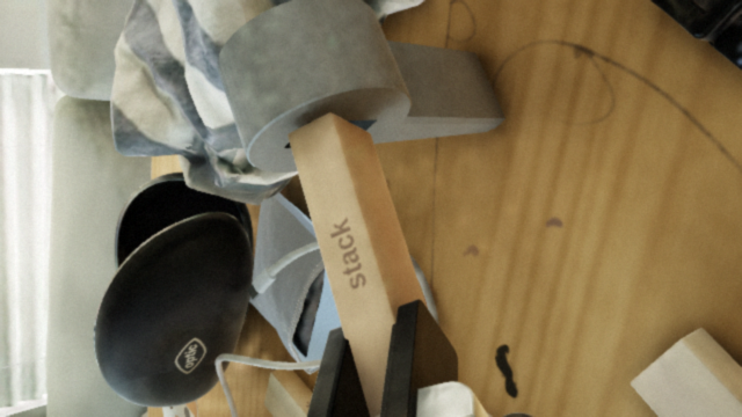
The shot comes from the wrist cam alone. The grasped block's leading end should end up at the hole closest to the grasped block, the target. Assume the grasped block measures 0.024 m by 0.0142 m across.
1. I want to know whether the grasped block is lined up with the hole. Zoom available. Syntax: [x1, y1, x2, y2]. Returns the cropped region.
[220, 30, 560, 370]
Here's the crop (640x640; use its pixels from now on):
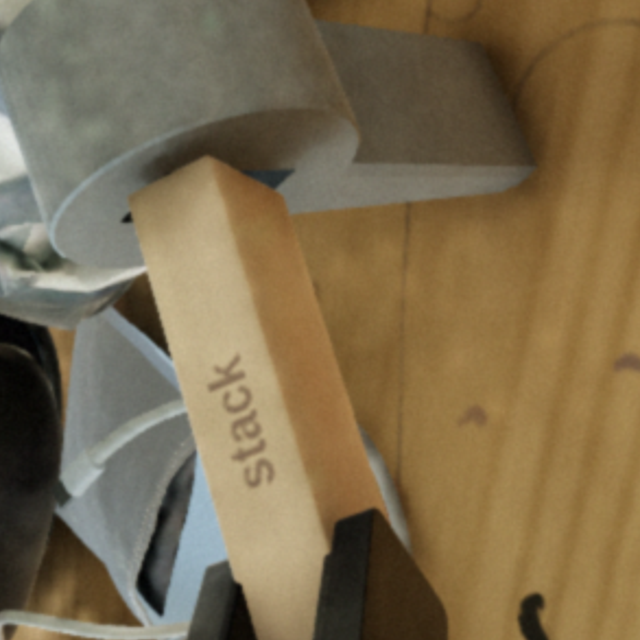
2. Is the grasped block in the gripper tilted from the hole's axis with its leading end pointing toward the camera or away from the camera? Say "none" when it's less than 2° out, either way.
none
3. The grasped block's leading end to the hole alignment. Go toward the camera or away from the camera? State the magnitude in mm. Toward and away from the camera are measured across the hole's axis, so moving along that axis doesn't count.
away, 9 mm
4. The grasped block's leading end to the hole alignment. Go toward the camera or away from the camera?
away
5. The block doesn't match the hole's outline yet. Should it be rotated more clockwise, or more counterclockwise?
It should be rotated more counterclockwise.
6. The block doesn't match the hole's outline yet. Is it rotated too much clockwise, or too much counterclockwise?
It's rotated too much clockwise.
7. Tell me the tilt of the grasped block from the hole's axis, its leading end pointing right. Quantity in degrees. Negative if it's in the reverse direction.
4
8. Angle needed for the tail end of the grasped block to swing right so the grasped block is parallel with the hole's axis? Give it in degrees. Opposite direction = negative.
4
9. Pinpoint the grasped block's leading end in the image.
(207, 194)
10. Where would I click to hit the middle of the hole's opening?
(209, 195)
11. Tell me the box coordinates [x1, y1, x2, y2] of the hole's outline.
[118, 169, 297, 223]
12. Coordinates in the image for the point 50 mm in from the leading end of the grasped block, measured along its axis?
(306, 520)
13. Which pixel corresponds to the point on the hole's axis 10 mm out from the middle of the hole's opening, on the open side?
(230, 252)
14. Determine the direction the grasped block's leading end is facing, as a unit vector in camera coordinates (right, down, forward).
[-0.29, -0.92, 0.26]
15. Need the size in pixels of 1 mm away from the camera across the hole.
2.4
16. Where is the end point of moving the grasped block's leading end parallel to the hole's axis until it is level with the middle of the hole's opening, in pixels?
(200, 175)
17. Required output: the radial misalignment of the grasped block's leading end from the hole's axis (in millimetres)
9 mm
